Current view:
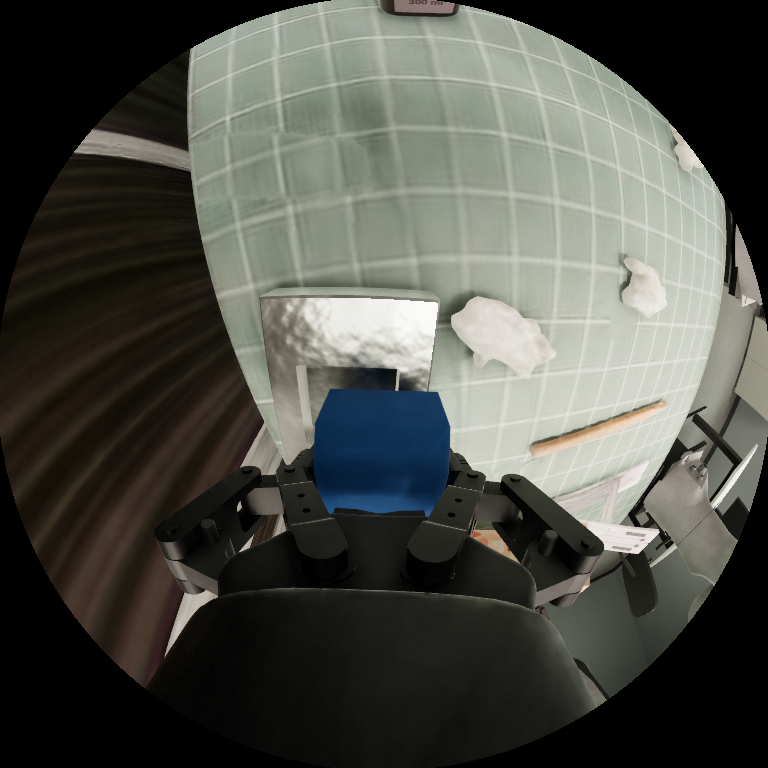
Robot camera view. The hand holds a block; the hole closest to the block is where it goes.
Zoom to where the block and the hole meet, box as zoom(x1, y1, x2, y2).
zoom(220, 250, 550, 580)
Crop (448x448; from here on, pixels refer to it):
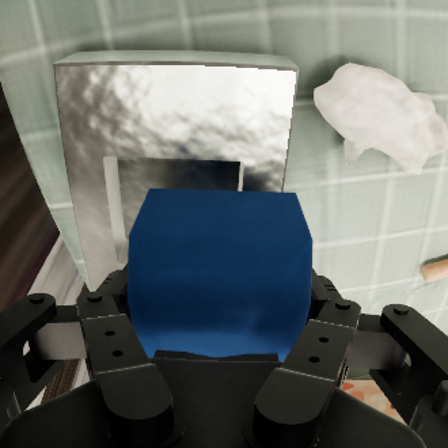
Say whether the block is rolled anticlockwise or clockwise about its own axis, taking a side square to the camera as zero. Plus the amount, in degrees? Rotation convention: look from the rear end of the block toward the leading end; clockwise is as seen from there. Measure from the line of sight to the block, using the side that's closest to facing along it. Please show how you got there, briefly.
Across its leading end, its midline runs from [153, 249] to [289, 253]
Square to the camera, that would run from [153, 248] to [288, 253]
So it's rolled about 1° anticlockwise
Answer: 1° anticlockwise
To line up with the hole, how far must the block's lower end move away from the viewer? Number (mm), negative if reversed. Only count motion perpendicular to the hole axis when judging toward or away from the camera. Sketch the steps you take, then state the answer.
Leading end at [221, 251], hole at [173, 218]
Gap along the axis ≈ 19.4 mm
Pushed straight in, it lands at [221, 227]
Its miss has a component of 4.2 px away from the viewer
Scale that way ≈ 1.61 px/mm
Offset = 4.2 / 1.61 = 2.6 mm
Answer: -2.6
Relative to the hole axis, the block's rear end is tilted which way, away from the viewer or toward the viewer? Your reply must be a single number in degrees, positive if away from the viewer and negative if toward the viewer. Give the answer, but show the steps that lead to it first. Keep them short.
If it were straight, the block would be seen about 40° from end-on
It's seen about 36° from end-on
Its rear end leans 40 - 36 = 4° toward the viewer, so its leading end points away from the viewer
Answer: -4
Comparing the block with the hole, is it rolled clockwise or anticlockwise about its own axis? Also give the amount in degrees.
1° anticlockwise
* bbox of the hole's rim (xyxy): [102, 156, 244, 269]
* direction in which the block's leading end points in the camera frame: [0.02, -0.42, 0.91]
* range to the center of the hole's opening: 18.2 cm
